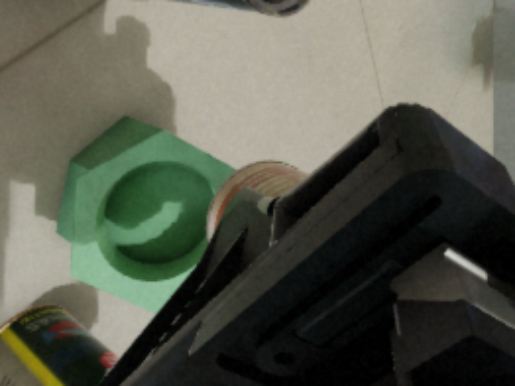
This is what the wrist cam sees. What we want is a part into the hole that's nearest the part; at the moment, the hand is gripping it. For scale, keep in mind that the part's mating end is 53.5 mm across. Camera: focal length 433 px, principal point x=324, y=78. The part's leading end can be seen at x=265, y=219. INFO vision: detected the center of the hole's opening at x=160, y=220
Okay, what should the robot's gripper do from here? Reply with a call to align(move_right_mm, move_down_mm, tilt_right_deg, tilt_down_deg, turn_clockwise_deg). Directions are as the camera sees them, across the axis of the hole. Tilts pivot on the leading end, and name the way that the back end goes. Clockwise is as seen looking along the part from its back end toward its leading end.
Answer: align(-45.8, 3.9, -5, -4, 0)

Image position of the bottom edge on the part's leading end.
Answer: x=263, y=279

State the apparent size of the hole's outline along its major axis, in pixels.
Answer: 130

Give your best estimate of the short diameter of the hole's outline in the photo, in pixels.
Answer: 115

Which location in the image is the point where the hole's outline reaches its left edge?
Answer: x=95, y=224

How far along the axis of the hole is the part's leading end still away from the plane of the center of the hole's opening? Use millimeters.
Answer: Can't tell exactly from nearly end-on: about 18 to 44 mm. A look from the side would settle it.

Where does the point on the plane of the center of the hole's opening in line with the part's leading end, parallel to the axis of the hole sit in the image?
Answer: x=252, y=206

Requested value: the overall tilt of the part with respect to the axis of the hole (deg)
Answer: 6.2
